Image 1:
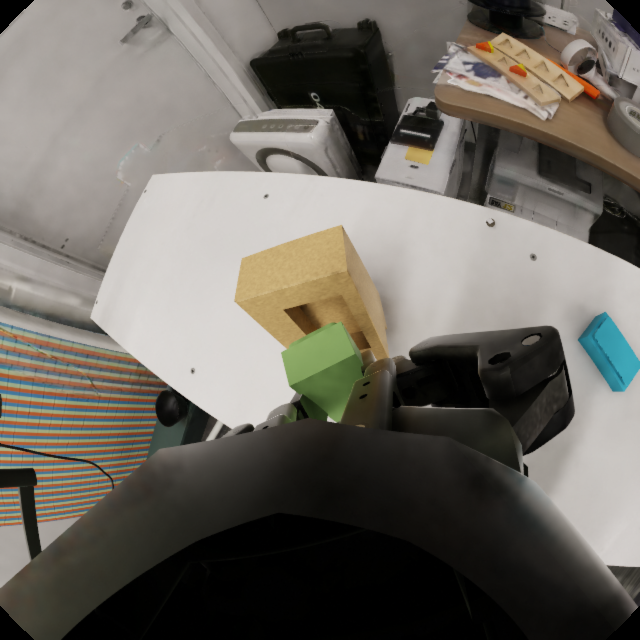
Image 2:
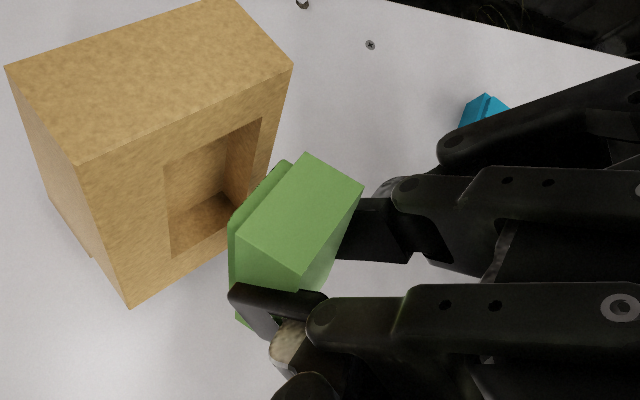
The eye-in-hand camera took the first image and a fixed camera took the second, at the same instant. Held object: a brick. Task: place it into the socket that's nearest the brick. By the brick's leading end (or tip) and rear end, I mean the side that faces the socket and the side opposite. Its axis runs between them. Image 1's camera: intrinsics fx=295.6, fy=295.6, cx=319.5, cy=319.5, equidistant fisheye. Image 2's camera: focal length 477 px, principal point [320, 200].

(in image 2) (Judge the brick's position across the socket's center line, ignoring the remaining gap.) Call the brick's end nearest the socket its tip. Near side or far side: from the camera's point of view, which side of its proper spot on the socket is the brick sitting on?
Near side
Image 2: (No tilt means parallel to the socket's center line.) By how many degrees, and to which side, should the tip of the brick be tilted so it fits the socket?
18.1° to the right
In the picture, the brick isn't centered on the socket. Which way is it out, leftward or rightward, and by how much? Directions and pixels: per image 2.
Rightward, 2.5 mm
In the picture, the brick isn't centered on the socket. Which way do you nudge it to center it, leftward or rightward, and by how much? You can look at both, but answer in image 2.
Leftward, 2.5 mm
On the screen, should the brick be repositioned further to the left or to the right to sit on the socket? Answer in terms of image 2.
It should be repositioned further to the left.
